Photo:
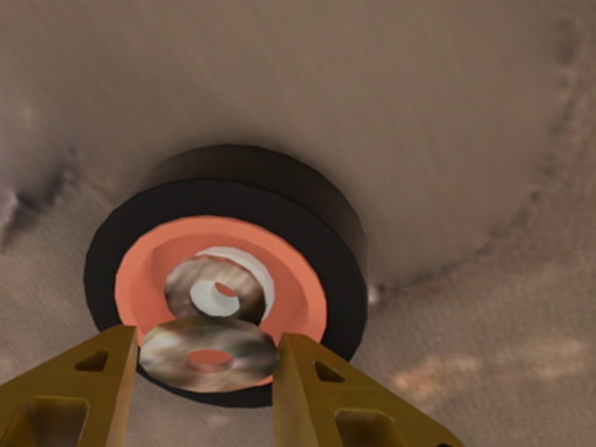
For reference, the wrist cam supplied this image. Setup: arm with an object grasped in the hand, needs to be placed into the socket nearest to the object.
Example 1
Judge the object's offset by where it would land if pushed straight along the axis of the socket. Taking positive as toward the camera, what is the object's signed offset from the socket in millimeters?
-1 mm
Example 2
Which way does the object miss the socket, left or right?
right
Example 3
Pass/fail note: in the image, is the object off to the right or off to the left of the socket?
Off to the right
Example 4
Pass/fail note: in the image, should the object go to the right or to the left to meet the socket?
To the left
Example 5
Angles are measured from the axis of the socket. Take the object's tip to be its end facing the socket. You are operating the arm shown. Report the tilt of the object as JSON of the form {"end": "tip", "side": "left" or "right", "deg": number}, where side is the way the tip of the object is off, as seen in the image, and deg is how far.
{"end": "tip", "side": "left", "deg": 16.8}
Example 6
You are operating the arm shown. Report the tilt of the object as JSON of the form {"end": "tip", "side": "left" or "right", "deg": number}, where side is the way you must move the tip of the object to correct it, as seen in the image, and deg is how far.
{"end": "tip", "side": "right", "deg": 16.8}
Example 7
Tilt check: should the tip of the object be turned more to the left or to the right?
right
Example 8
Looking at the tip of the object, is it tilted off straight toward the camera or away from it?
Toward
